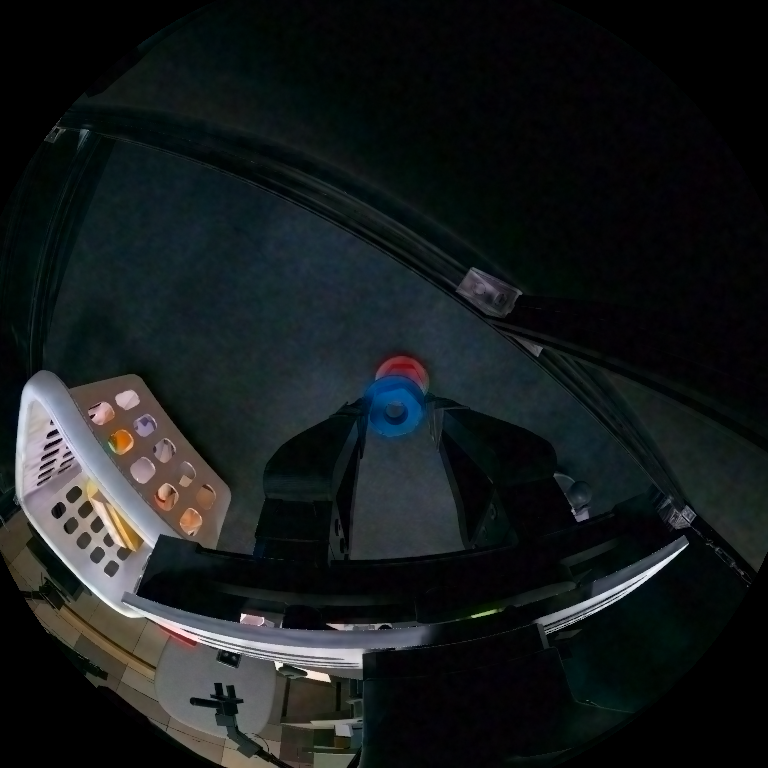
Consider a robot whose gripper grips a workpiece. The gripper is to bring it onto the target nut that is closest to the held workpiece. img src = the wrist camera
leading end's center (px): [393, 405]
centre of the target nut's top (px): [403, 386]
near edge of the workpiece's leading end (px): [384, 375]
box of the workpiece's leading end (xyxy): [361, 374, 424, 434]
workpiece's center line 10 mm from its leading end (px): [395, 411]
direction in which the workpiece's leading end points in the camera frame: [-0.06, -0.24, 0.97]
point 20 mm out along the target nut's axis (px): [407, 398]
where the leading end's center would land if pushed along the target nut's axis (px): [390, 390]
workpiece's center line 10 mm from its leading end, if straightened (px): [395, 413]
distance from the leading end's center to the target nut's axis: 8.2 mm
